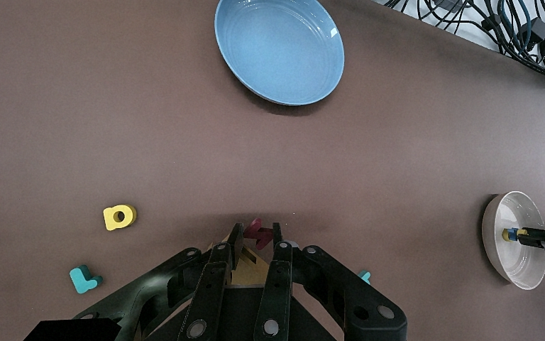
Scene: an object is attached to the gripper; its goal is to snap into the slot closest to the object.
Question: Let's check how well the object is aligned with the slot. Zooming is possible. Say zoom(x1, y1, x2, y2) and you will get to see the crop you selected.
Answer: zoom(190, 180, 290, 280)
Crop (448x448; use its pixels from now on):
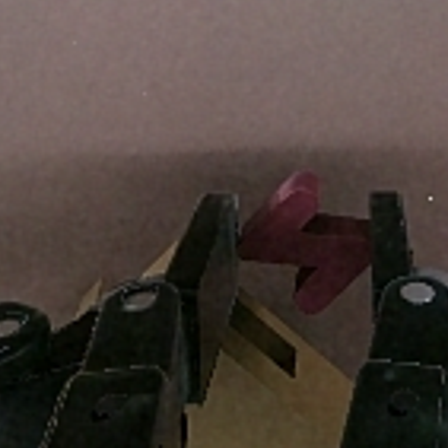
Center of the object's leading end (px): [273, 275]
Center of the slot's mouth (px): [253, 329]
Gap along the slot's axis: 11.0 mm
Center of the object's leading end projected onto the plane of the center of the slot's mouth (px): [239, 309]

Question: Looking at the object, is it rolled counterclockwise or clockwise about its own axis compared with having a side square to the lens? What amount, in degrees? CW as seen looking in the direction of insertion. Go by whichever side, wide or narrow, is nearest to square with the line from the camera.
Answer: 21 degrees counterclockwise

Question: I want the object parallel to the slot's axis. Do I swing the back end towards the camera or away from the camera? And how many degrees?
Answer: 3 degrees away

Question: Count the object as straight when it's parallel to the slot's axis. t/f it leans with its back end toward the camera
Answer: true

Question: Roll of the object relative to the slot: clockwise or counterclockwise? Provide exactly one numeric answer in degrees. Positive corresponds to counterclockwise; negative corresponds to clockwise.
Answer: 1
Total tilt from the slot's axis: 3 degrees
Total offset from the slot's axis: 5.2 mm
